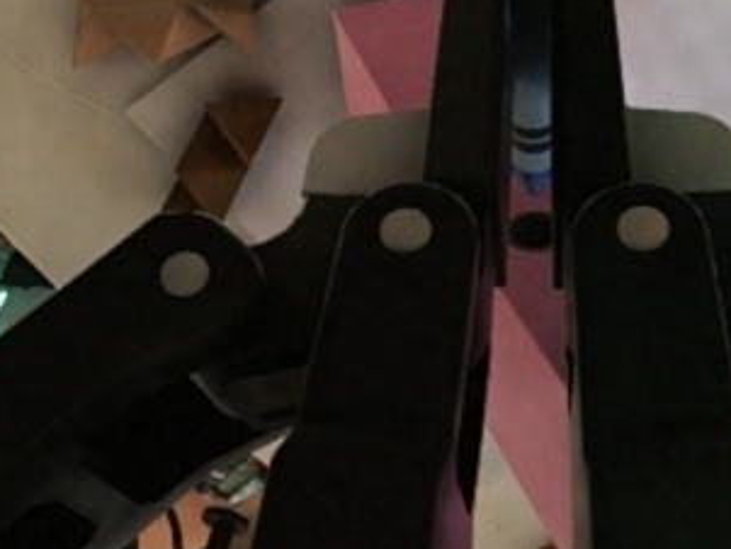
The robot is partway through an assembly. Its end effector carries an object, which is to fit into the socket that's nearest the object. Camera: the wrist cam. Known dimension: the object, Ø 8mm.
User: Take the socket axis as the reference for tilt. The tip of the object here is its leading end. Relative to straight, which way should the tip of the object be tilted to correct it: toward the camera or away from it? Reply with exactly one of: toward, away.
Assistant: toward
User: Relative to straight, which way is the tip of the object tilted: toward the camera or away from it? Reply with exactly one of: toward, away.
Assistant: away
